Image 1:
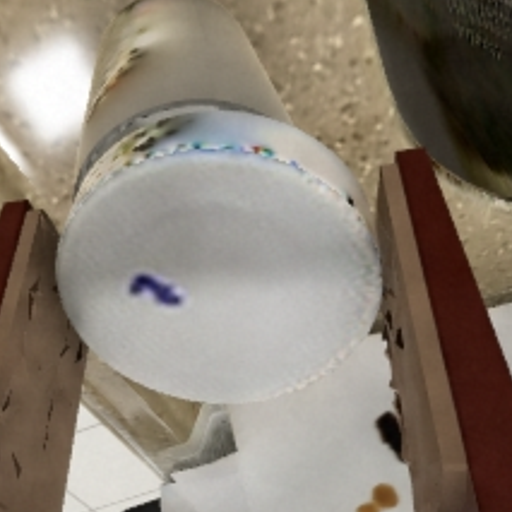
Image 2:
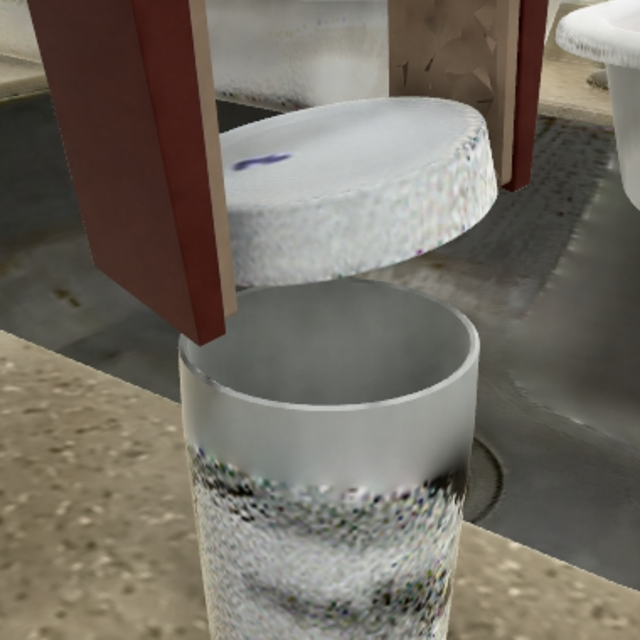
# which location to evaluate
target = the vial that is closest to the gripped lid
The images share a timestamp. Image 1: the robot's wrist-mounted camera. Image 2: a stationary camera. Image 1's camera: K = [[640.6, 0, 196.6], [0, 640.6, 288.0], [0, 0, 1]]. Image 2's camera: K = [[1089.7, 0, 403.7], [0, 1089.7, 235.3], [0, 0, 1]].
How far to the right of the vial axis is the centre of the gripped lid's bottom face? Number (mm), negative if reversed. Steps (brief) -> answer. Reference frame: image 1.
Leading end at [220, 252], vial at [195, 210]
Gap along the axis ≈ 14.6 mm
Pushed straight on, it lands at [209, 192]
Its miss has a component of 16.9 px to the right
Scale that way ≈ 6.26 px/mm
Offset = 16.9 / 6.26 = 2.7 mm
Answer: 2.7
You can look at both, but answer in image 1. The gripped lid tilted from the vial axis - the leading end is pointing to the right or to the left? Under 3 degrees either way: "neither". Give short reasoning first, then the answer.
Leading end at [220, 252]
10 mm back along its center line: [216, 297]
If it were straight, that would be at [229, 303]
The difference has a component of 12.3 px to the left
At about 7.68 px/mm, that's 12.3 / 7.68 = 1.6 mm
Its back end leans asin(1.6 / 10) = 9° that way, so its leading end points to the right
Answer: Right
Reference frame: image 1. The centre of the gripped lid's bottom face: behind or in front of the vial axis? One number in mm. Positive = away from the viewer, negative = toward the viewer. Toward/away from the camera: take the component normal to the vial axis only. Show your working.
Image 1: leading end at [220, 252], vial at [195, 210]
Image 2: leading end at [333, 217], vial at [330, 333]
Let g be the gap along the axis, d the offset away from image 1's camera, and s the offset to the right in image 1
s ≈ 2.7 mm
In image 1 it looks 6.4 mm out along the axis: 0.61 g + 0.79 d - 0.02 s = 6.4
In image 2 it looks 15.0 mm out along the axis: 0.9 g - 0.35 d + 0.25 s = 15.0
Solving: g = 14.7 mm, d = -3.2 mm
Answer: -3.2
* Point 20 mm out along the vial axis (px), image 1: [208, 298]
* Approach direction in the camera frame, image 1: [-0.09, -0.70, 0.71]
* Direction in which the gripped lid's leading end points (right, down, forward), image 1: [0.08, -0.62, 0.78]
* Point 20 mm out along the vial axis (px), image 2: [331, 187]
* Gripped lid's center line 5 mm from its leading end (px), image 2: [325, 180]
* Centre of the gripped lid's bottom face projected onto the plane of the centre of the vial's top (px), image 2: [333, 320]
